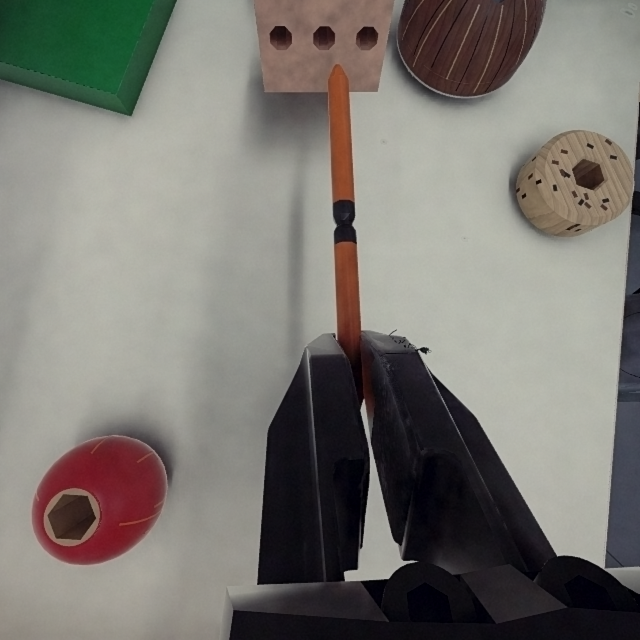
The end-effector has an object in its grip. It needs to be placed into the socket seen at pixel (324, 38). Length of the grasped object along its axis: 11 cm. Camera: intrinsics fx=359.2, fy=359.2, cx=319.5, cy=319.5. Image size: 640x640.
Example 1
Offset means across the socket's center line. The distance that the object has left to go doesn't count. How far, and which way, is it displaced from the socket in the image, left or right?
4 mm right
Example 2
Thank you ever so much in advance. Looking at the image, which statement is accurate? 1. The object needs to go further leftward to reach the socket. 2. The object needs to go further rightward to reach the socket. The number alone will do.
1
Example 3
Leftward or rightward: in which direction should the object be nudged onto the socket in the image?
Leftward
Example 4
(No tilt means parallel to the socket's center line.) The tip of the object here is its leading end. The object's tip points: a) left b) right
b
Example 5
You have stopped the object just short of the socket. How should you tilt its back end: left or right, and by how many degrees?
Right, 2°
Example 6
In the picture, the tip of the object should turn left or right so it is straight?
left
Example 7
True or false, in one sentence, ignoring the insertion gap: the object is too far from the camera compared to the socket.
False, it is not too far from the camera.
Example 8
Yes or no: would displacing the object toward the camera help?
No
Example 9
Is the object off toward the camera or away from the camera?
toward the camera
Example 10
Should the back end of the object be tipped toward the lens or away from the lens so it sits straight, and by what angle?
Toward the lens, 10°
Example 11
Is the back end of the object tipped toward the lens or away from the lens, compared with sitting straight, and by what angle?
Away from the lens, 10°
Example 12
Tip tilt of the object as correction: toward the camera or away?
As correction, the tip should be tilted 10° away from the camera.
